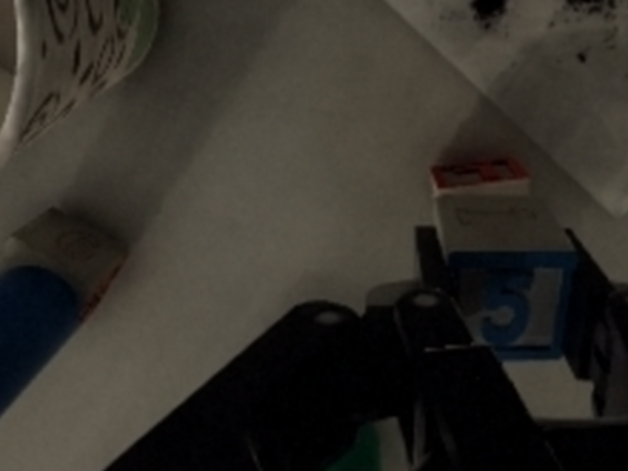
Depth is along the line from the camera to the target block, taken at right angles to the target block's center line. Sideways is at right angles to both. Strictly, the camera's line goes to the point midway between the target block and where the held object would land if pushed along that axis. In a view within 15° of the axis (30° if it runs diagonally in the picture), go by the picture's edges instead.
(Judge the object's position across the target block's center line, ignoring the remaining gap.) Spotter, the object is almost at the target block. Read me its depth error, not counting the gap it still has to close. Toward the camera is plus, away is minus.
+7.8 mm
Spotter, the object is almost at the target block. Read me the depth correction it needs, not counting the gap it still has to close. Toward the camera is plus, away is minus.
-7.8 mm
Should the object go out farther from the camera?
Yes
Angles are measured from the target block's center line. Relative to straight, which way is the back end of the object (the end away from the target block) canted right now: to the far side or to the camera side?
Far side
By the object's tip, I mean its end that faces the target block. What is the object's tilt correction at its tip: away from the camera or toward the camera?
The tip needs 7° away from the camera.
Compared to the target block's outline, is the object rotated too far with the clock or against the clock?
with
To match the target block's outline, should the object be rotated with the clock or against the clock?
against
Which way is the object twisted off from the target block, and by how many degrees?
Clockwise, 8°
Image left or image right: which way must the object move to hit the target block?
Image right
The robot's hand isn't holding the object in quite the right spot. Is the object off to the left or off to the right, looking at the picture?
It's off to the left.
